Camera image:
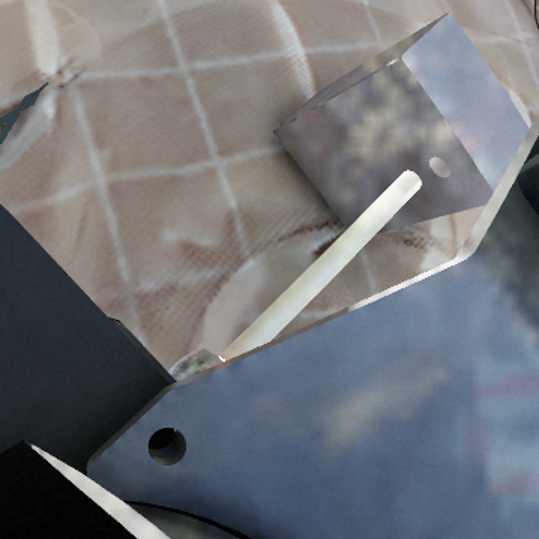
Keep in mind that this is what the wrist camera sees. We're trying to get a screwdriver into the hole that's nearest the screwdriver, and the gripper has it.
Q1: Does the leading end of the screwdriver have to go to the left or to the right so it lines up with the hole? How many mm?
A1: Right, 3.6 mm

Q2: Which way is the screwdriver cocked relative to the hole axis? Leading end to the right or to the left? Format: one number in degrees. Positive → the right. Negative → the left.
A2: -0.7

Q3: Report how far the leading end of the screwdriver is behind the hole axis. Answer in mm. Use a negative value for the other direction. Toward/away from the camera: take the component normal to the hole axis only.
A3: -0.1
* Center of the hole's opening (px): (439, 167)
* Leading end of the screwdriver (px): (412, 179)
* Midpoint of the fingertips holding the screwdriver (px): (81, 504)
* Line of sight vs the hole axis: 48.5°
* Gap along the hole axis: 10.8 mm
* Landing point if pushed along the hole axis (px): (430, 158)
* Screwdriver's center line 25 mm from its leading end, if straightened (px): (364, 231)
